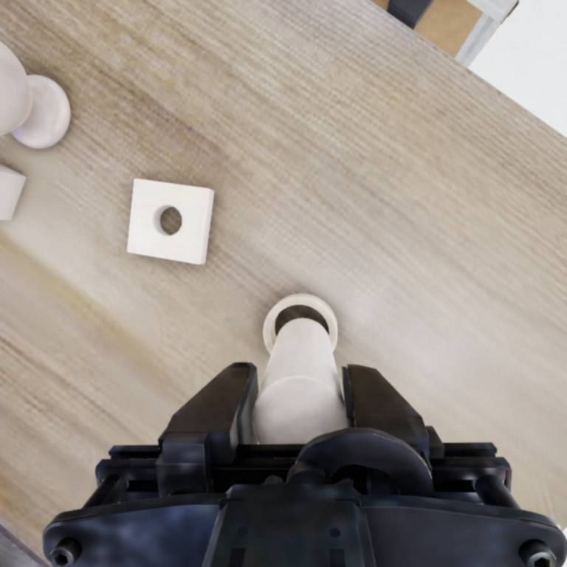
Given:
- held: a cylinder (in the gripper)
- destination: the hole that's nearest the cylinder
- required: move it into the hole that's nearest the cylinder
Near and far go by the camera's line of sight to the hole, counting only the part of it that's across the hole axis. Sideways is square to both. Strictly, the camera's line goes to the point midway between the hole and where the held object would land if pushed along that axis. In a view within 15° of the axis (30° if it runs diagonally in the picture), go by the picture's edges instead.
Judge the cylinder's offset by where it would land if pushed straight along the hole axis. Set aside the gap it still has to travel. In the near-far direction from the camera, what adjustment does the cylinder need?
Move it nearer the camera.

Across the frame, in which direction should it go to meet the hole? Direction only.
left

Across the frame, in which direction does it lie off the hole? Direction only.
right

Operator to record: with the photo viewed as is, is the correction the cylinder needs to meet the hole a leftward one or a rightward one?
Leftward

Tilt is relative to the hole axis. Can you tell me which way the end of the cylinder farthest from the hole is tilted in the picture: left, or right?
Right

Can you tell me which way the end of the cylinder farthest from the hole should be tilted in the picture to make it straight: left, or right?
Left
